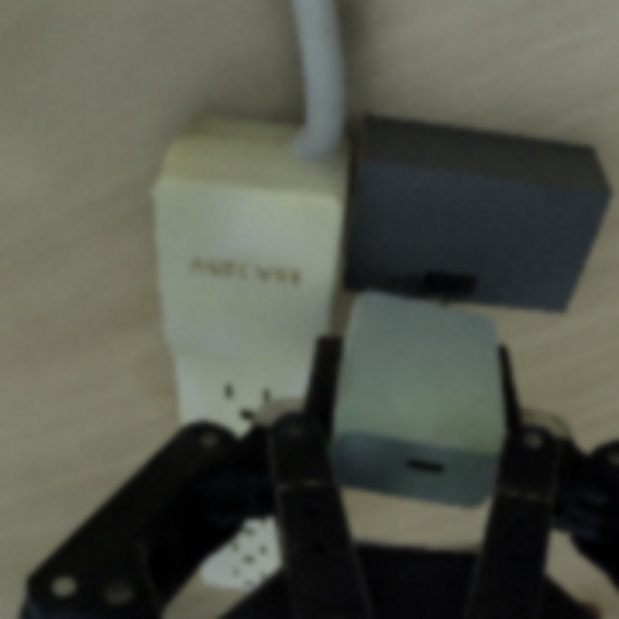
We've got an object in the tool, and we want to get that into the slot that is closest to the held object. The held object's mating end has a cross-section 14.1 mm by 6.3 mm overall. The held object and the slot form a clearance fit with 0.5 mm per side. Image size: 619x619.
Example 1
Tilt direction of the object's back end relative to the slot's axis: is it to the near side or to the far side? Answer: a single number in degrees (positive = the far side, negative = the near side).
-4
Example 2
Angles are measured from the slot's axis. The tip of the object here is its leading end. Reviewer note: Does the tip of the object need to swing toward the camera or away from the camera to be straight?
The tip needs to swing 4° toward the camera.
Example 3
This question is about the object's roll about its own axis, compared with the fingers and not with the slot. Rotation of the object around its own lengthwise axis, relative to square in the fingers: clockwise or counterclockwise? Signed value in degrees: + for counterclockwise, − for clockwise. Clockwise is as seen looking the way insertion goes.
-12
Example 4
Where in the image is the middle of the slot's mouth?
(449, 283)
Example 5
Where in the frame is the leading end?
(420, 295)
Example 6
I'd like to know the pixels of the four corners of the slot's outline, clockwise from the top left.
(425, 270), (477, 276), (472, 295), (420, 289)
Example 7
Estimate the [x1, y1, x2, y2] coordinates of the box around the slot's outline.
[420, 270, 477, 295]
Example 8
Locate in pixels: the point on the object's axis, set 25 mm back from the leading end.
(420, 356)
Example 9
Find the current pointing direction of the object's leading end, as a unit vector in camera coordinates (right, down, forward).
[0.04, -0.54, 0.84]
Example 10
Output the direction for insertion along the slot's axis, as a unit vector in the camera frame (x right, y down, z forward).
[0.00, -0.60, 0.80]
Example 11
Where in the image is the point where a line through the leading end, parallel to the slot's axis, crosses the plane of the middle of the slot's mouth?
(420, 288)
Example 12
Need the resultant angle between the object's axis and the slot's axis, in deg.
5
